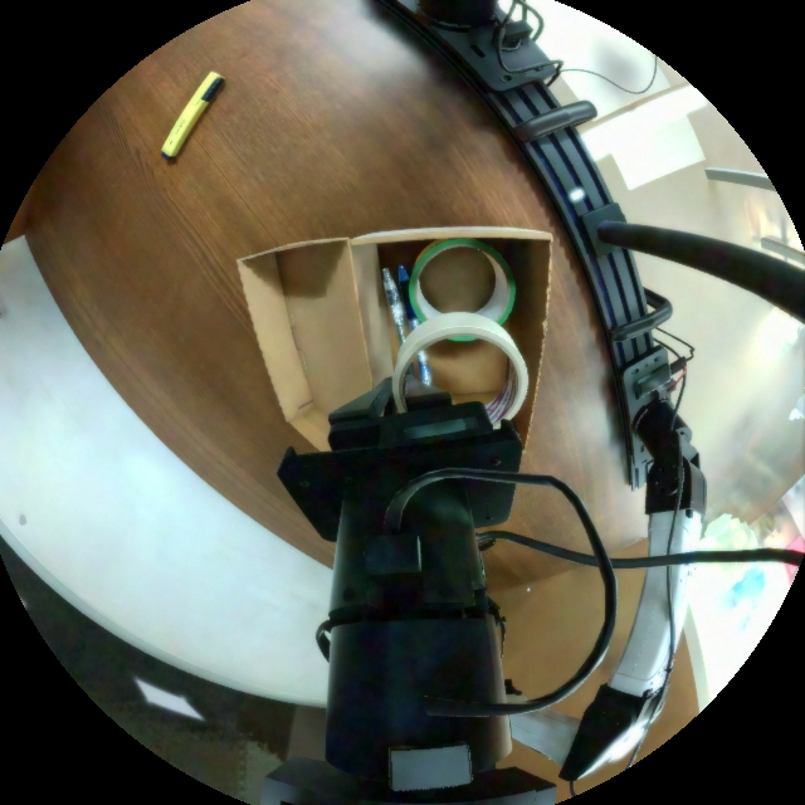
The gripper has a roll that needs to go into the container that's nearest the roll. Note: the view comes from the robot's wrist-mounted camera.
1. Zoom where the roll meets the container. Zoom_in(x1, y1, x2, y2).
zoom_in(280, 170, 630, 520)
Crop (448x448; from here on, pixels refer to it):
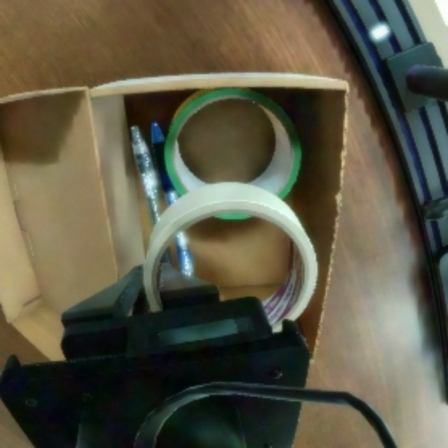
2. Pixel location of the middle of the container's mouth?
(225, 247)
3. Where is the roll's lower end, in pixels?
(227, 258)
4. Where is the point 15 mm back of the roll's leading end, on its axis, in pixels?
(229, 272)
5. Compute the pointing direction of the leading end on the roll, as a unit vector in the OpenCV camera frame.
[0.07, -0.60, 0.80]
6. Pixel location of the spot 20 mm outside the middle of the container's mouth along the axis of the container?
(228, 265)
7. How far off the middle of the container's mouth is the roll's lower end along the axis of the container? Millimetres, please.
9 mm
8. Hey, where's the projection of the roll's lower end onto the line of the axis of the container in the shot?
(226, 255)
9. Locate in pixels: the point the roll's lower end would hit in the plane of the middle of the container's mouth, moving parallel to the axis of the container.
(226, 250)
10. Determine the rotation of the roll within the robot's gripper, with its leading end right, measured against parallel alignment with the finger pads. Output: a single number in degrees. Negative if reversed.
5
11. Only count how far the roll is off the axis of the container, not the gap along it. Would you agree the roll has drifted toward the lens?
No
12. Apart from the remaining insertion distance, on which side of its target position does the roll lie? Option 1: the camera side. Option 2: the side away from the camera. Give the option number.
2
